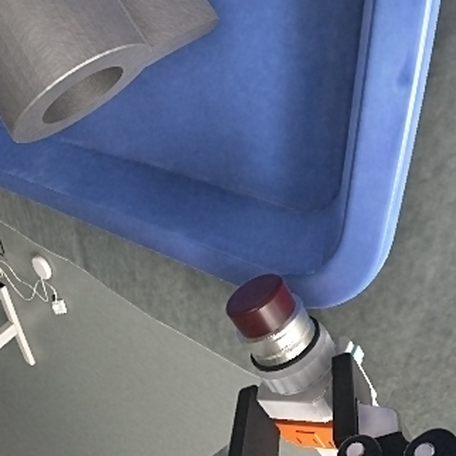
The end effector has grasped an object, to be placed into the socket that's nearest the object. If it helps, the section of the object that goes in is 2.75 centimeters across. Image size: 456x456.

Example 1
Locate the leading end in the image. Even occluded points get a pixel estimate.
(252, 292)
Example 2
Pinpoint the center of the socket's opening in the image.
(82, 95)
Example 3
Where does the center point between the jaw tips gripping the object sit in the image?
(304, 385)
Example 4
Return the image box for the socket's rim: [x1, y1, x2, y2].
[42, 66, 123, 123]
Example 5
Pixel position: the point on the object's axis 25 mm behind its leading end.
(288, 348)
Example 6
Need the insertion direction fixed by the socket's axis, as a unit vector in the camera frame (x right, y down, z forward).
[-0.51, -0.79, -0.34]
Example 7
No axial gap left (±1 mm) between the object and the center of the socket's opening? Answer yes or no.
no
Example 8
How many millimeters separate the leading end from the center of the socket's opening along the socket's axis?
82 mm
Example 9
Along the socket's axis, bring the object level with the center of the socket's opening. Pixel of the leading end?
(110, 74)
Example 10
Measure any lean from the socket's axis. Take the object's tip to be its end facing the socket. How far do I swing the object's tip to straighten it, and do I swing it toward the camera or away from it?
11°, away from the camera
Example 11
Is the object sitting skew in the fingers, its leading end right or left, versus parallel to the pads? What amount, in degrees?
1° left
